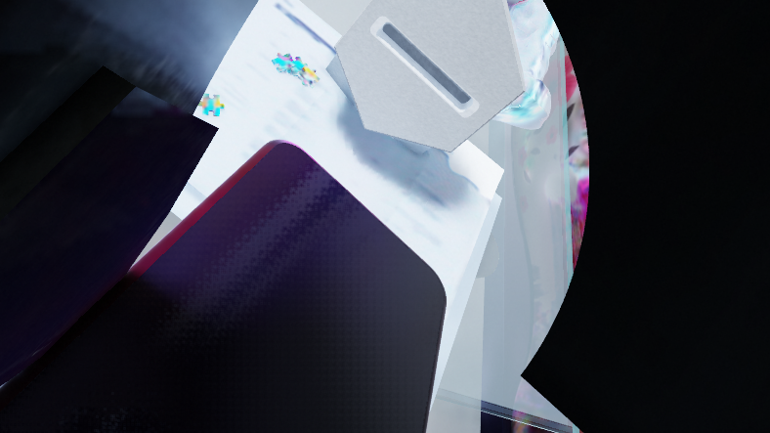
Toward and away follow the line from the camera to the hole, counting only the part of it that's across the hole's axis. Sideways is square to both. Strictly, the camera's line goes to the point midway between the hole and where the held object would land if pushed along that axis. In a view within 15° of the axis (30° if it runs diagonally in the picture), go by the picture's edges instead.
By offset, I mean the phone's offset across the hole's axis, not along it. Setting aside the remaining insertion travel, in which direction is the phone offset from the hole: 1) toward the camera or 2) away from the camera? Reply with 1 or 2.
1
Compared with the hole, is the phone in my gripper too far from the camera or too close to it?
It's too close to the camera.
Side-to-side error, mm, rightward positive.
5.6 mm
